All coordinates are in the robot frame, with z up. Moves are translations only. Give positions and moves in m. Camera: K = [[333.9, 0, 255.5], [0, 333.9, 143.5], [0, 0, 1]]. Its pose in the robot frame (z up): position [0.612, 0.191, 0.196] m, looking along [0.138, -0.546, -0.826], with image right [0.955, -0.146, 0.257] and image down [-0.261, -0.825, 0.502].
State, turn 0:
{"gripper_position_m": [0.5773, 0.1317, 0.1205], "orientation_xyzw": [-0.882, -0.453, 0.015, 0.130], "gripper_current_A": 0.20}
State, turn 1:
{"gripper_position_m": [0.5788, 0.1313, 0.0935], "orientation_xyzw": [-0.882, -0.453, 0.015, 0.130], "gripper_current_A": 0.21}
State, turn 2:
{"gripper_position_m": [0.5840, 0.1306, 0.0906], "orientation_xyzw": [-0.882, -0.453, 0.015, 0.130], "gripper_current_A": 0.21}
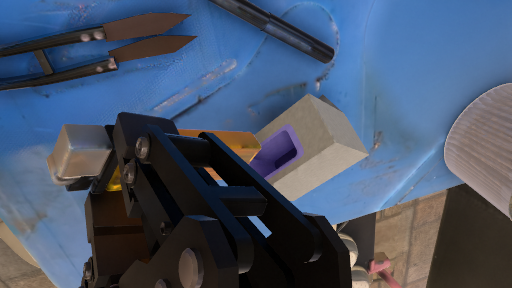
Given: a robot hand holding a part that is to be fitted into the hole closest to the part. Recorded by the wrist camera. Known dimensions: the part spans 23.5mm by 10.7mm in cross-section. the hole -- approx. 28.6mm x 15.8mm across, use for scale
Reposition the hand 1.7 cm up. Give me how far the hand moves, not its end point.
[0.0000, 0.0000, 0.0170]

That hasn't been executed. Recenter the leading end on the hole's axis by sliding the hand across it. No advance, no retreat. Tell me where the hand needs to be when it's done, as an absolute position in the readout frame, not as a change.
[0.5862, 0.1326, 0.0909]
